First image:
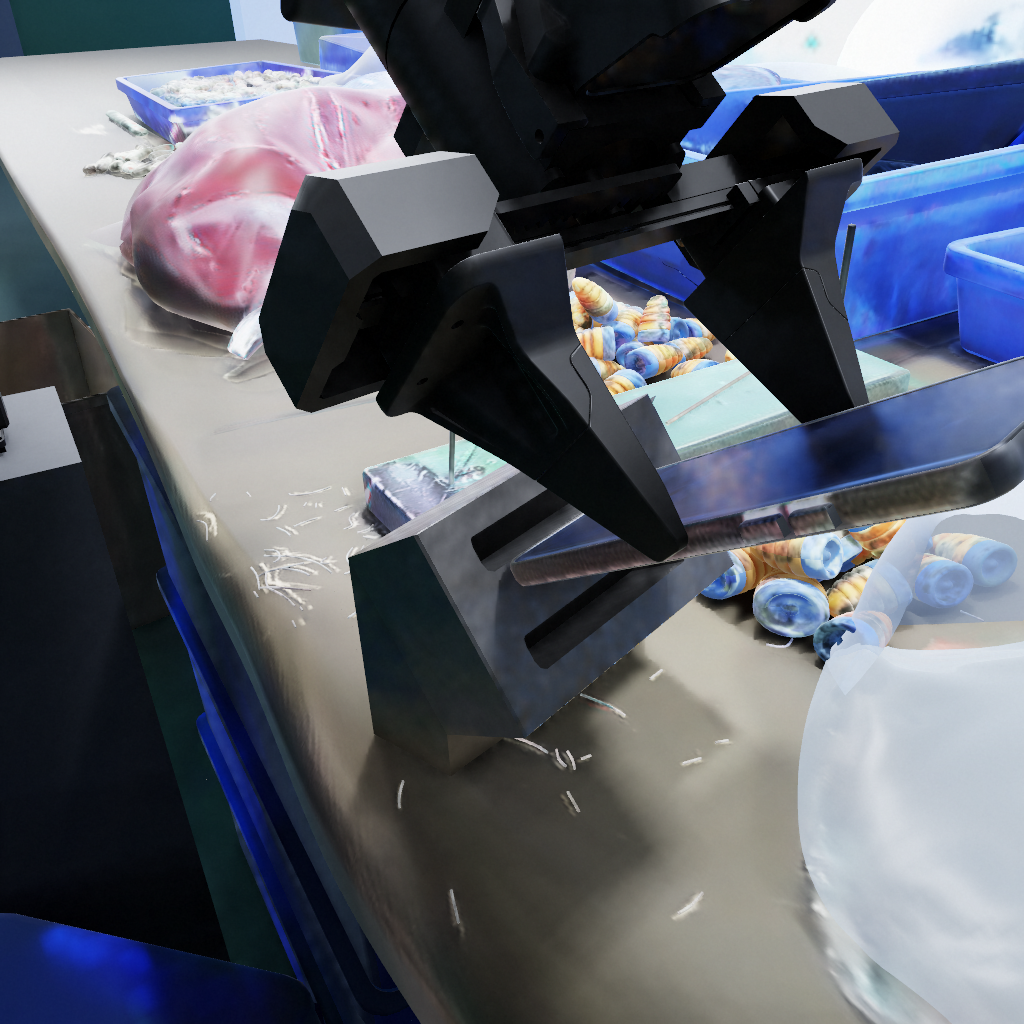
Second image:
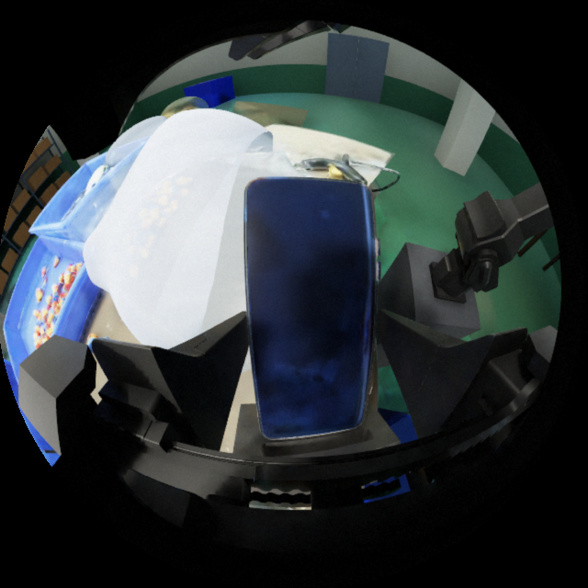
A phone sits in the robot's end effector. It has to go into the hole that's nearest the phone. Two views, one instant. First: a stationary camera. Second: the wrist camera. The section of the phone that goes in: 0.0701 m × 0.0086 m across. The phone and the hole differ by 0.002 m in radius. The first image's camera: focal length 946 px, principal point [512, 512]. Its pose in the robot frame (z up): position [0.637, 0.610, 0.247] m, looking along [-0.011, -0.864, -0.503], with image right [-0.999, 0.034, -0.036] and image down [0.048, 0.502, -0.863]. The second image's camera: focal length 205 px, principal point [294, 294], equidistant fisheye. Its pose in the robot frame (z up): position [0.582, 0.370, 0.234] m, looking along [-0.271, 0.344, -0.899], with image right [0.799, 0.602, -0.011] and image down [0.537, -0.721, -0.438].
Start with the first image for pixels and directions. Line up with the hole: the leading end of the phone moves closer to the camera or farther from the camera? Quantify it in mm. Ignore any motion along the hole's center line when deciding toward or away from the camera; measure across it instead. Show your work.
The first image: leading end at [581, 527], hole at [562, 502]
The second image: leading end at [313, 433], hole at [319, 444]
Let g be the gap along the axis, d the offset away from the first image's camera, and s the offset downward in the first image
s ≈ 9.4 mm
In the first image it looks 3.6 mm out along the axis: 0.6 g + 0.8 d - 0.02 s = 3.6
In the second image it looks -4.0 mm across the axis (right is positive): -1.0 d = -4.0
Solving: g = 1.0 mm, d = 4.0 mm
=> closer, 4.0 mm
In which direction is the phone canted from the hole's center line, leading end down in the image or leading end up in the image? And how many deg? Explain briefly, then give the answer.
Leading end at [581, 527]
50 mm back along its center line: [687, 500]
If it were straight, that would be at [687, 499]
The difference has a component of 1.4 px down in the image
At about 3.59 px/mm, that's 1.4 / 3.59 = 0.4 mm
Its tail end leans asin(0.4 / 50) = 0° that way
=> 0 degrees
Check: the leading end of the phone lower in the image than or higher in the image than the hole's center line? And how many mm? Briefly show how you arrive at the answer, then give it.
Leading end at [581, 527], hole at [562, 502]
Gap along the axis ≈ 0.9 mm
Pushed straight in, it lands at [580, 527]
Its miss has a component of 29.2 px down in the image
Scale that way ≈ 3.1 px/mm
Offset = 29.2 / 3.1 = 9.4 mm
=> lower, 9.4 mm
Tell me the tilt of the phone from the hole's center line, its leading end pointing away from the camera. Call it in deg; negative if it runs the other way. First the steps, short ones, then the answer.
Leading end at [581, 527]
50 mm back along its center line: [687, 500]
If it were straight, that would be at [687, 499]
The difference has a component of 1.3 px closer to the camera
At about 2.62 px/mm, that's 1.3 / 2.62 = 0.5 mm
Its tail end leans asin(0.5 / 50) = 1° that way, so its leading end points farther from the camera
=> 1
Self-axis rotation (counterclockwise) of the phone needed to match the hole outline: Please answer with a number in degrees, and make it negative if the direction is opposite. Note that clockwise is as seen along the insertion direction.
1
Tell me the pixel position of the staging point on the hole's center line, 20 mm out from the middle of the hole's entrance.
[600, 490]
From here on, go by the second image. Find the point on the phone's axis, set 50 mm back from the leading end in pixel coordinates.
[314, 372]
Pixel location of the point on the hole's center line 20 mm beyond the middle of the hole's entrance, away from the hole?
[319, 423]
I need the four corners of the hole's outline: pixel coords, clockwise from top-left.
[261, 443], [367, 427], [375, 438], [261, 456]
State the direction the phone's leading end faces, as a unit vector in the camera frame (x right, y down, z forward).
[0.03, 0.99, 0.12]
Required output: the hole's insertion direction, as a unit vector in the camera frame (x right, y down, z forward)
[0.04, 0.99, 0.12]
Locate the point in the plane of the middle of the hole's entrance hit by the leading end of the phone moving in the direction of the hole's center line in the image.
[313, 434]
